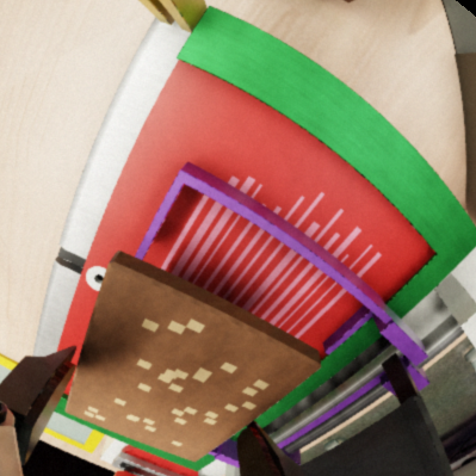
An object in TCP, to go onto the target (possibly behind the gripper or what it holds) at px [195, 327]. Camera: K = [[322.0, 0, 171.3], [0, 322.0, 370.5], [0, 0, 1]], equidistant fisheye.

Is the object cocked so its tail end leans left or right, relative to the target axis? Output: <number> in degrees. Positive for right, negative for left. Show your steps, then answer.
Leading end at (170, 379)
10 mm back along its center line: (165, 398)
If it were straight, that would be at (166, 397)
The difference has a component of 0.1 px left
At about 2.38 px/mm, that's 0.1 / 2.38 = 0.0 mm
Its tail end leans asin(0.0 / 10) = 0° that way
So: 0

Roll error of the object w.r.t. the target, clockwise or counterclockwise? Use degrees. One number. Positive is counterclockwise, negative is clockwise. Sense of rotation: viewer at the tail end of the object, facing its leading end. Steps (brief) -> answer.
Across its leading end, its midline runs from (85, 343) to (246, 411)
Matched to the target, that would run from (86, 341) to (244, 413)
So it's rolled about 3° counterclockwise
So: 3

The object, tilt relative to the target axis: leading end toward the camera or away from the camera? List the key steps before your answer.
If it were straight, the object would be seen about 49° from end-on
It's seen about 52° from end-on
Its tail end leans 52 - 49 = 3° away from the camera, so its leading end points toward the camera
So: Toward

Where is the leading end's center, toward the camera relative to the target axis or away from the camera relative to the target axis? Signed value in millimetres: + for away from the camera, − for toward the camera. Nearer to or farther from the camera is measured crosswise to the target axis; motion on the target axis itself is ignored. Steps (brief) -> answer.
Leading end at (170, 379), target at (195, 327)
Gap along the axis ≈ 39.9 mm
Pushed straight on, it lands at (184, 324)
Its miss has a component of 0.4 px toward the camera
Scale that way ≈ 1.47 px/mm
Offset = 0.4 / 1.47 = 0.3 mm
So: -0.3
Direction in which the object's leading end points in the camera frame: [0.19, -0.75, 0.63]
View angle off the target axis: 39°
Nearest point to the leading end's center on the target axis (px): (183, 383)
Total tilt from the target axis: 3°
